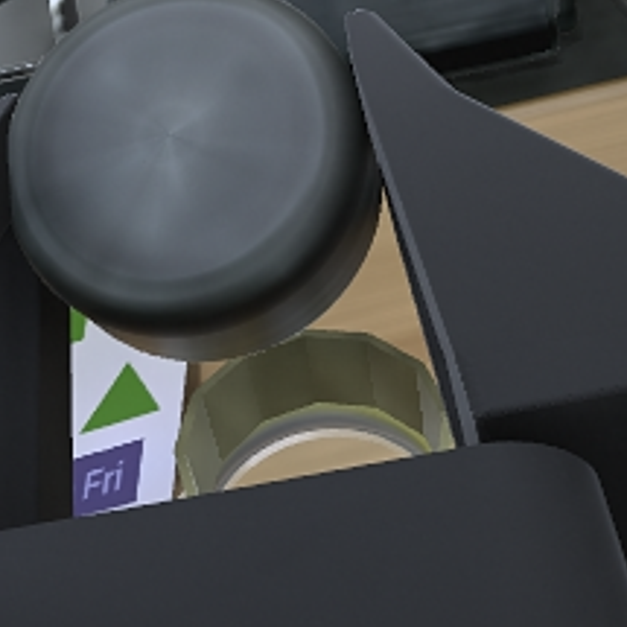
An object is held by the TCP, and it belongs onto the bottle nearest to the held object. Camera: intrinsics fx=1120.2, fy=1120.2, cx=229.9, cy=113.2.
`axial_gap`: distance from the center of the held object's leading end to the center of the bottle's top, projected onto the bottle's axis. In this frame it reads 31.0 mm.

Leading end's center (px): (211, 190)
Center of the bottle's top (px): (311, 433)
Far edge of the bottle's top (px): (285, 332)
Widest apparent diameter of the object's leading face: 346 px
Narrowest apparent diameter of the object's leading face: 314 px
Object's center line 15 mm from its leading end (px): (177, 145)
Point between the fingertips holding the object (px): (195, 93)
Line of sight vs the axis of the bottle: 39 degrees
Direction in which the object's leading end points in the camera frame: [0.23, 0.39, 0.89]
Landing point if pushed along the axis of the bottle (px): (254, 362)
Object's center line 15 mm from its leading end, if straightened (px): (186, 90)
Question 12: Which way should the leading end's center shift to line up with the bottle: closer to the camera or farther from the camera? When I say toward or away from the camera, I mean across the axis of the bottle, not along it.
Closer
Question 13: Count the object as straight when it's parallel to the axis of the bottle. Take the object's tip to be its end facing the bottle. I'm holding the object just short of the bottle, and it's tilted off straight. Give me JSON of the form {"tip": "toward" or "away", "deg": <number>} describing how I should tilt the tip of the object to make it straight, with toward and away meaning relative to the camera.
{"tip": "toward", "deg": 29}
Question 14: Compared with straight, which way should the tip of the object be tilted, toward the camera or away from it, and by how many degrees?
Toward the camera, 29°
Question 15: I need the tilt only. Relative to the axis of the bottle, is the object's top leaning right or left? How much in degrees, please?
Left, 8 degrees
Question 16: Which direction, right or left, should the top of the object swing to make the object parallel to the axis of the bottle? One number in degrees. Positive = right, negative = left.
8
